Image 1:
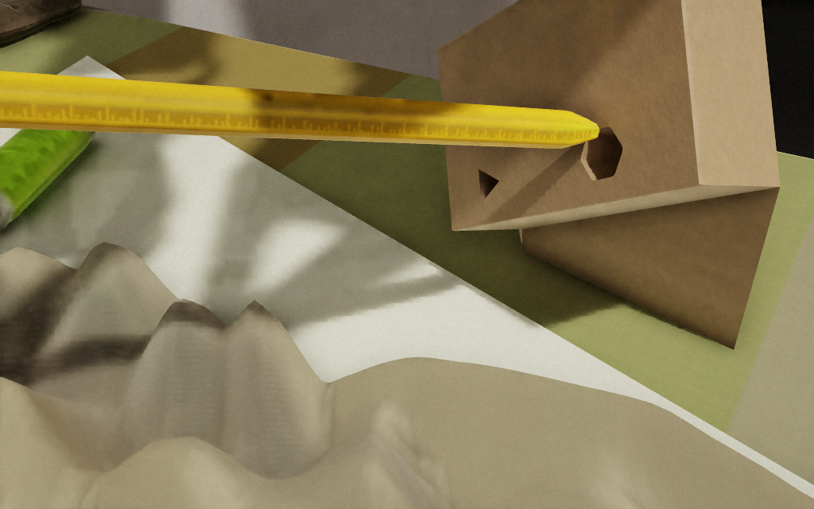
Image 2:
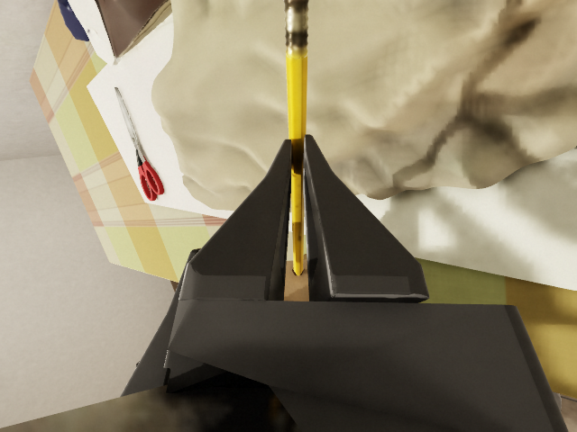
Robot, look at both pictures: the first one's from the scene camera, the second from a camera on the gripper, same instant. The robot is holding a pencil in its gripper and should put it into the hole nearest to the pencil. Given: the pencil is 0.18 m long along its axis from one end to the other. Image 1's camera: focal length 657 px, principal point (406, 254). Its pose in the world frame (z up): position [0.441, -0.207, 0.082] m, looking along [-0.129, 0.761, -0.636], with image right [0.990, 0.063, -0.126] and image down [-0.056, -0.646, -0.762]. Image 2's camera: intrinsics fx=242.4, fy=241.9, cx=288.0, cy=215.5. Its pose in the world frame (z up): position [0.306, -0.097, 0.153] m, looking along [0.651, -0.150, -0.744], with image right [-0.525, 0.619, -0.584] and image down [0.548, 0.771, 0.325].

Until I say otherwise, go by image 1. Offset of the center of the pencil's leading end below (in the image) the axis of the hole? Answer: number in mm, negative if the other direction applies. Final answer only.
-4.4
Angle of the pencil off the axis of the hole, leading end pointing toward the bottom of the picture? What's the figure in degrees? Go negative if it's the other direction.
-1
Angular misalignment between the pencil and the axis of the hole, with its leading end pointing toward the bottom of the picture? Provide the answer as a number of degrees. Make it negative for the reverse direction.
-1
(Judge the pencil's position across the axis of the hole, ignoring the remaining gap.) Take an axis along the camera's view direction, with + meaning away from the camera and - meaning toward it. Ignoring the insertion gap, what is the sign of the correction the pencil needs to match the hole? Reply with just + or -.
-
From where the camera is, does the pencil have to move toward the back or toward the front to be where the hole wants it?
front
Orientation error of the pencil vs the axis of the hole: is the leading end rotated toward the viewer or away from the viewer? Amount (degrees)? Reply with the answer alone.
6° toward
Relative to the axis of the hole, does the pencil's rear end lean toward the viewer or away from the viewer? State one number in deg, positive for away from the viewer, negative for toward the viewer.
6
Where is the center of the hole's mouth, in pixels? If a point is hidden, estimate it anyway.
(600, 153)
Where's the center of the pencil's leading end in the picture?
(595, 131)
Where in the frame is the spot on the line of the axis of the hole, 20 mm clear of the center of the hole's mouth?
(529, 149)
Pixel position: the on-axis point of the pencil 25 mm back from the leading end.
(494, 126)
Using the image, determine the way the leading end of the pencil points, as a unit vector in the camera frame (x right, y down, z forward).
[0.90, -0.04, 0.44]
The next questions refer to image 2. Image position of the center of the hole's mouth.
(298, 269)
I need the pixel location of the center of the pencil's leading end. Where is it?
(298, 274)
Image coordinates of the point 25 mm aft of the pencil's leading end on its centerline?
(298, 258)
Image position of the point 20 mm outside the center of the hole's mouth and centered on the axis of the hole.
(295, 257)
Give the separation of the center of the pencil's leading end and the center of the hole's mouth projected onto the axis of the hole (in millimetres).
0.9
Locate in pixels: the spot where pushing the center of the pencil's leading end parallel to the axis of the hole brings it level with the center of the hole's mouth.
(298, 274)
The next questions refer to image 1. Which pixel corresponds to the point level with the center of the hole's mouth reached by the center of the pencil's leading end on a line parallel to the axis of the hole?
(598, 131)
